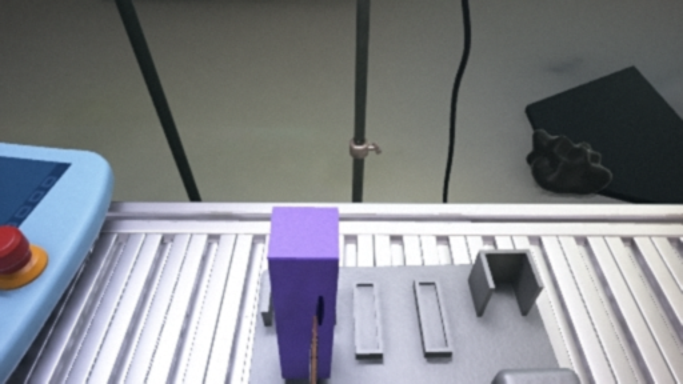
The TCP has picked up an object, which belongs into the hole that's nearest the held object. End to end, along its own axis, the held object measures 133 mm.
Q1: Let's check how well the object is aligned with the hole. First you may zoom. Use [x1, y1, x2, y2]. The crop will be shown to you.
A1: [230, 224, 390, 384]
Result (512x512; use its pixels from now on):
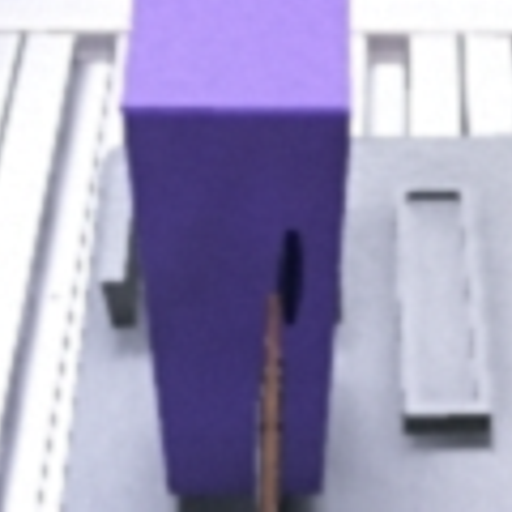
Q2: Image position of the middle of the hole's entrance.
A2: [290, 280]
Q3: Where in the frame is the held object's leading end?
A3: [272, 372]
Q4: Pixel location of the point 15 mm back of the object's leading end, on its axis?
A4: [271, 449]
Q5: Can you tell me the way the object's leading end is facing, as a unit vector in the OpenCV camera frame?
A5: [-0.04, -0.43, 0.90]
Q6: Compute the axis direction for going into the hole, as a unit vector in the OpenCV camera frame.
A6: [-0.02, -0.72, 0.69]
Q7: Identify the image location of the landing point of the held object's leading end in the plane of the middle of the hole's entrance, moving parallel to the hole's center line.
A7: [274, 271]
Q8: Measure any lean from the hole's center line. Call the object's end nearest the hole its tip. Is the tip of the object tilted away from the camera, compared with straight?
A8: Yes
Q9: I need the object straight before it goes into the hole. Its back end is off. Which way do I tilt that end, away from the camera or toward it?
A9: Away from the camera.
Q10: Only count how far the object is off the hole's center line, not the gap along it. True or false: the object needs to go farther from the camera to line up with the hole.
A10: True
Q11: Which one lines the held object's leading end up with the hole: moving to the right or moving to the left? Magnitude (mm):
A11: 2.5 mm right
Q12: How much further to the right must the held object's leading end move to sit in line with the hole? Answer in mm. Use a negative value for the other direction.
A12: 2.5
